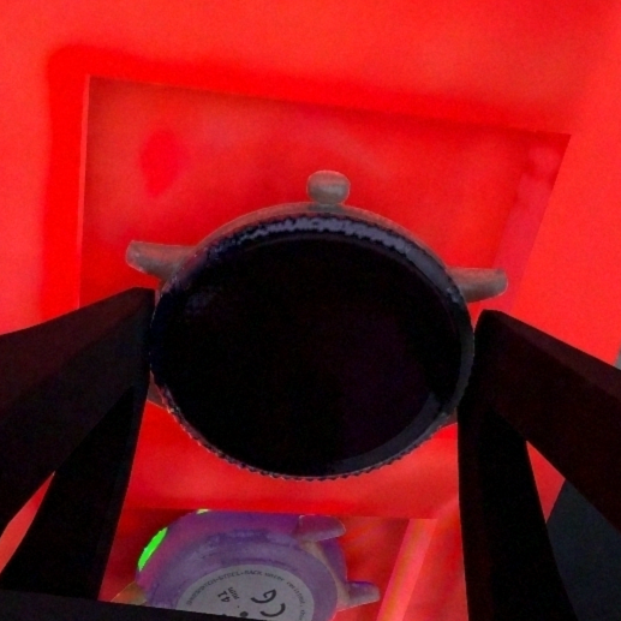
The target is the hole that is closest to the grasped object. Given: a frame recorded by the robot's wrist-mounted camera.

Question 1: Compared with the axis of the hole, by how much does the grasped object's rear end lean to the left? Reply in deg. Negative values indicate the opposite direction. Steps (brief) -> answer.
Leading end at (311, 323)
10 mm back along its center line: (311, 364)
If it were straight, that would be at (321, 362)
The difference has a component of 10.1 px to the left
At about 7.61 px/mm, that's 10.1 / 7.61 = 1.3 mm
Its rear end leans asin(1.3 / 10) = 7° that way, so its leading end points to the right
Answer: 7
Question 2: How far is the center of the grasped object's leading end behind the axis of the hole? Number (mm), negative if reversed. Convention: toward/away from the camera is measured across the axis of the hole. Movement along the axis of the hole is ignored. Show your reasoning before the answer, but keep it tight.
Leading end at (311, 323), hole at (304, 283)
Gap along the axis ≈ 11.9 mm
Pushed straight in, it lands at (300, 282)
Its miss has a component of 2.3 px toward the viewer
Scale that way ≈ 5.76 px/mm
Offset = 2.3 / 5.76 = 0.4 mm
Answer: -0.4
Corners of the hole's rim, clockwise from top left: (78, 69), (572, 132), (468, 439), (68, 416)
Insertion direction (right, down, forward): [-0.12, -0.56, 0.82]
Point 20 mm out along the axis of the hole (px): (323, 356)
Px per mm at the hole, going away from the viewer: 5.7
